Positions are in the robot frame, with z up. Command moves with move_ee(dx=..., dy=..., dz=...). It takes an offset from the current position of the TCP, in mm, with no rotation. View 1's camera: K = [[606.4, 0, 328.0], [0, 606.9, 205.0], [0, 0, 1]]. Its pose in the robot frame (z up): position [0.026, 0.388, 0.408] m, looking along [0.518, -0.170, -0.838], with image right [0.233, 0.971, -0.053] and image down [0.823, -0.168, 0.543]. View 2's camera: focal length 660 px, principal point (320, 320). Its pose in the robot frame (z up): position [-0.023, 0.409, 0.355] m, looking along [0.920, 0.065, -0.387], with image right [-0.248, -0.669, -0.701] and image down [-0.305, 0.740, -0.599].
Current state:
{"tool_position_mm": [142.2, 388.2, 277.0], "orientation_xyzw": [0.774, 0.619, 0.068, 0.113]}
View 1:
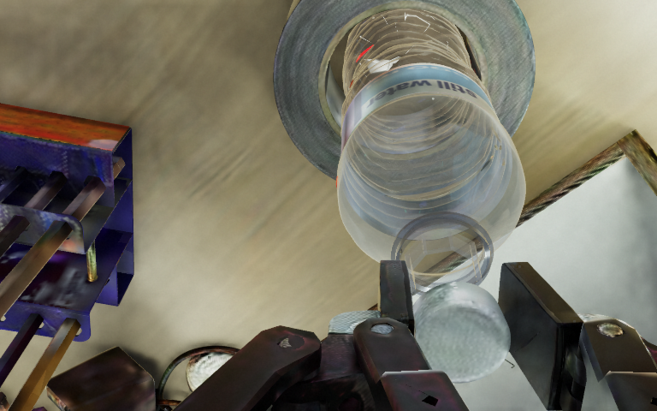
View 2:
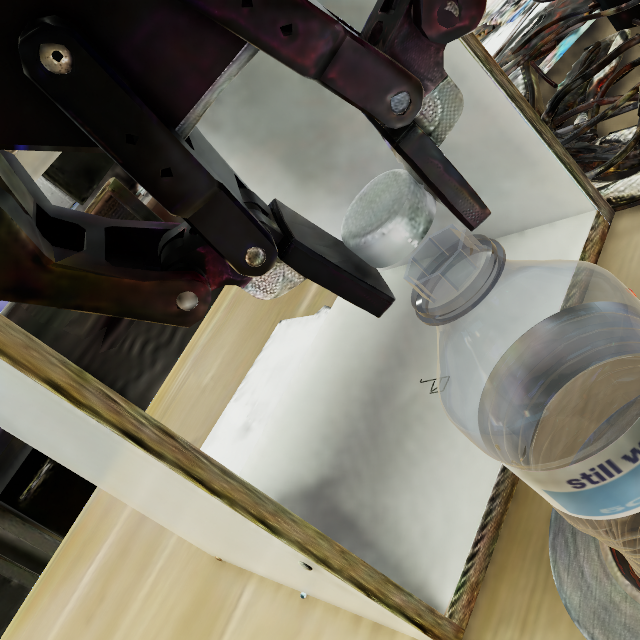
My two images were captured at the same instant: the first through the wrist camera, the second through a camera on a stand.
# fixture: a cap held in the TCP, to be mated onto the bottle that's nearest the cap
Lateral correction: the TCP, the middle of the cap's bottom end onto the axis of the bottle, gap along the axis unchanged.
move_ee(dx=-9.4, dy=-0.7, dz=0.0)
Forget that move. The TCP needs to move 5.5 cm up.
move_ee(dx=0.0, dy=0.0, dz=55.0)
